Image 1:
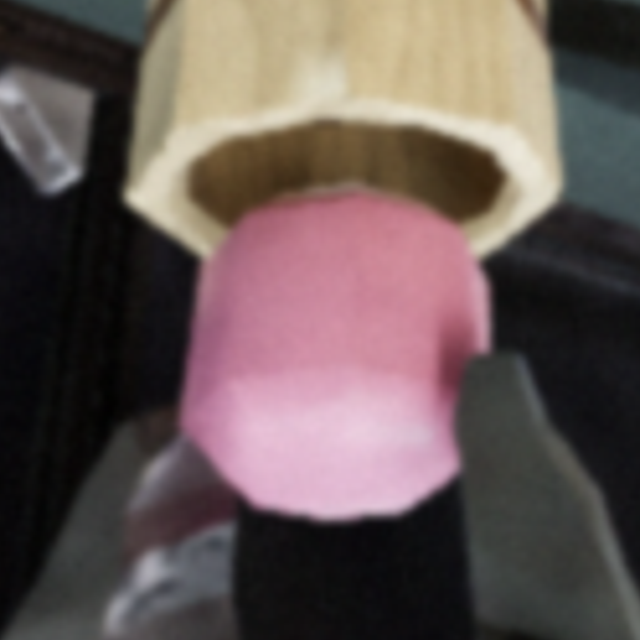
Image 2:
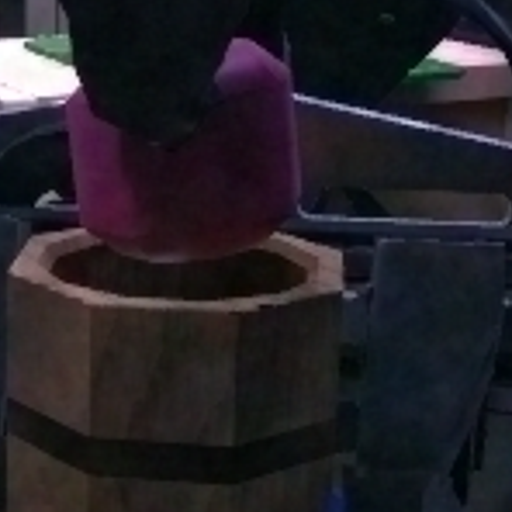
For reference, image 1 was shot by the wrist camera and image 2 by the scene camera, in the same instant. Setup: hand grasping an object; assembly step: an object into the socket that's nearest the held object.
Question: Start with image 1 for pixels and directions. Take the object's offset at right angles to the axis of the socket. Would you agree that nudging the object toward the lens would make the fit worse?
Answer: No

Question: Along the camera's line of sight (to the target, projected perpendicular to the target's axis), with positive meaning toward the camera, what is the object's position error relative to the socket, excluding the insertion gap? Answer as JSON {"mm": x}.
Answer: {"mm": -2.0}

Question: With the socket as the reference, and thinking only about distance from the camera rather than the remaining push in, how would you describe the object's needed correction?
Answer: Closer to the camera

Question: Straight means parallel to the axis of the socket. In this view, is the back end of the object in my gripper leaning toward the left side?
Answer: Yes

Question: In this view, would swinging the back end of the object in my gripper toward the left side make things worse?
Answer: Yes

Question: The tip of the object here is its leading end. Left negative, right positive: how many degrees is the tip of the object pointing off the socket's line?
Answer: 2°

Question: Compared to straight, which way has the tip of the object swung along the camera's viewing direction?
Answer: Away from the camera

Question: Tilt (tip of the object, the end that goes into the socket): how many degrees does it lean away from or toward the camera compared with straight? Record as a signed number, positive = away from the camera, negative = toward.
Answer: 7°

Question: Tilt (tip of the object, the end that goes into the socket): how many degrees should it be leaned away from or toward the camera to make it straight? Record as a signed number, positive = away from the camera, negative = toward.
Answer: -7°
